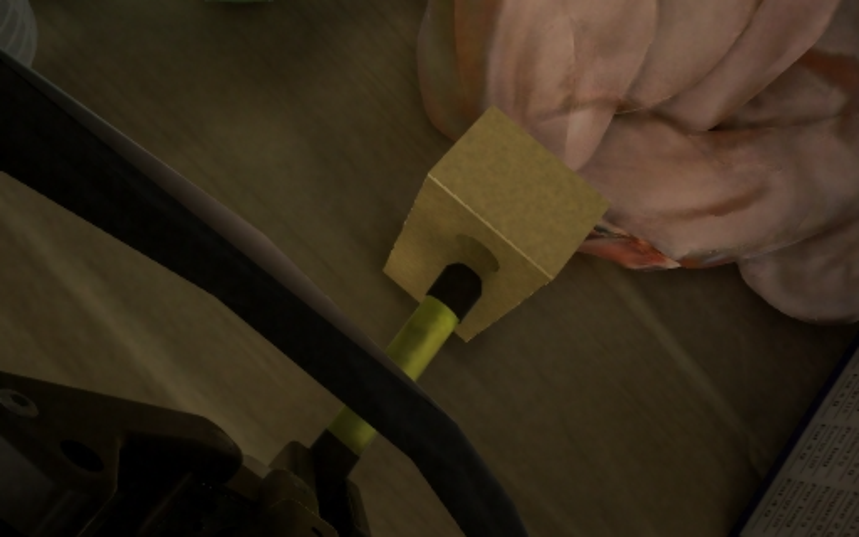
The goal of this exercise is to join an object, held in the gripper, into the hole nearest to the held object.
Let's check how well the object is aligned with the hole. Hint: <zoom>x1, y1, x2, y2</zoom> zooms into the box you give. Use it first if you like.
<zoom>370, 180, 560, 370</zoom>
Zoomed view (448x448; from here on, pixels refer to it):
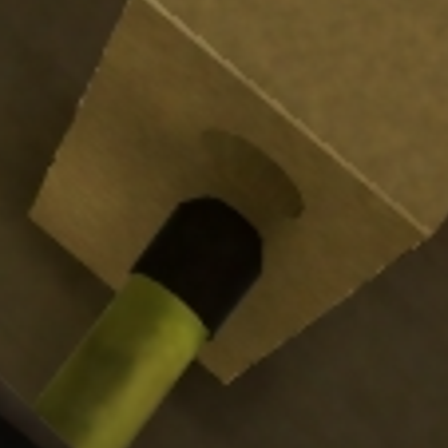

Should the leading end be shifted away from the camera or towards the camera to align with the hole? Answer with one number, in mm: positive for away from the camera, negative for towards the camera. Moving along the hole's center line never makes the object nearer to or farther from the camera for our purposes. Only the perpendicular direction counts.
-7

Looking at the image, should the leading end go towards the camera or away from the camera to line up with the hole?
towards

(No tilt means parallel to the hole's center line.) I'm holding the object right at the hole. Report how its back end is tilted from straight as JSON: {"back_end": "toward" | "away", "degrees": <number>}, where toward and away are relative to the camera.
{"back_end": "away", "degrees": 5}

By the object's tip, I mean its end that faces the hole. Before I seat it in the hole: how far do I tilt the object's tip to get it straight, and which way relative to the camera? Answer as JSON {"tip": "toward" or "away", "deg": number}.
{"tip": "away", "deg": 5}
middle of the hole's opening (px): (252, 172)
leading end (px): (234, 220)
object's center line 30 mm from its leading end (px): (79, 405)
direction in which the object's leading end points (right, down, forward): [0.63, -0.73, 0.26]
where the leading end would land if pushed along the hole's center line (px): (250, 201)
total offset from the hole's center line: 8 mm
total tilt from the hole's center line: 5°
